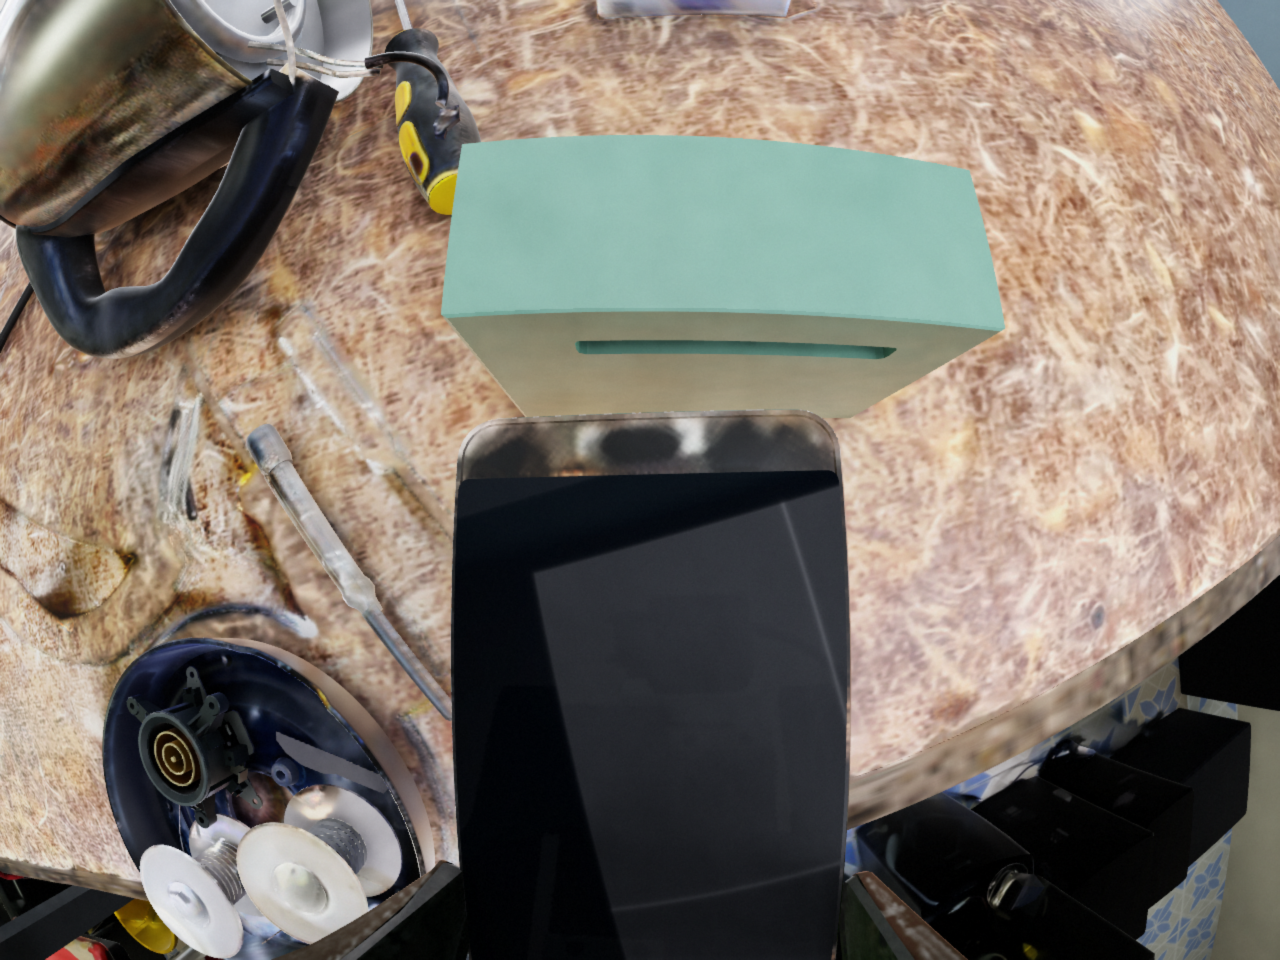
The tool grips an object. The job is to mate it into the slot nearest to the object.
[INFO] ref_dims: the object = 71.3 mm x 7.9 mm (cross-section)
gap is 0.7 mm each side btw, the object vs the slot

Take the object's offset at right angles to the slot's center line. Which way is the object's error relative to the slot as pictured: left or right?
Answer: Left

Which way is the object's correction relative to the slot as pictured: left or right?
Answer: Right

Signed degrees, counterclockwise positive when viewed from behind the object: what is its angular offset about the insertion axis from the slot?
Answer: +6

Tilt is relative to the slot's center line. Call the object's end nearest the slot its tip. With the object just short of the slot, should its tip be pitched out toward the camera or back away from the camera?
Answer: Out toward the camera

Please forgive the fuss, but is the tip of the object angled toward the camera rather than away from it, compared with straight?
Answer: No

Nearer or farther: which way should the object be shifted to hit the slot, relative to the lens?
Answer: Farther

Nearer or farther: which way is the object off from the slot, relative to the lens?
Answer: Nearer
